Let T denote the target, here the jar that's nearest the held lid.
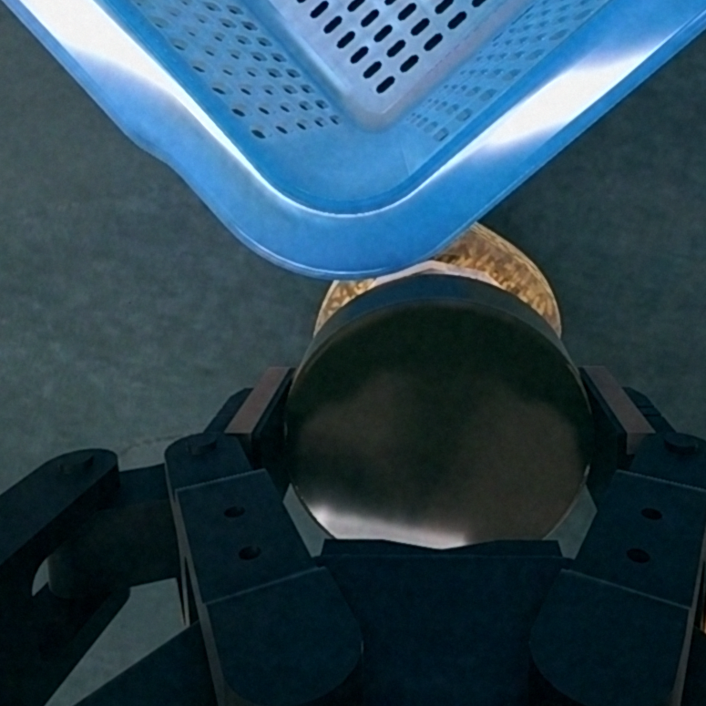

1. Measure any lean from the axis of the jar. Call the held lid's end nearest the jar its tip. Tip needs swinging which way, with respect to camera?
Away from the camera.
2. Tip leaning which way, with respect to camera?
Toward the camera.
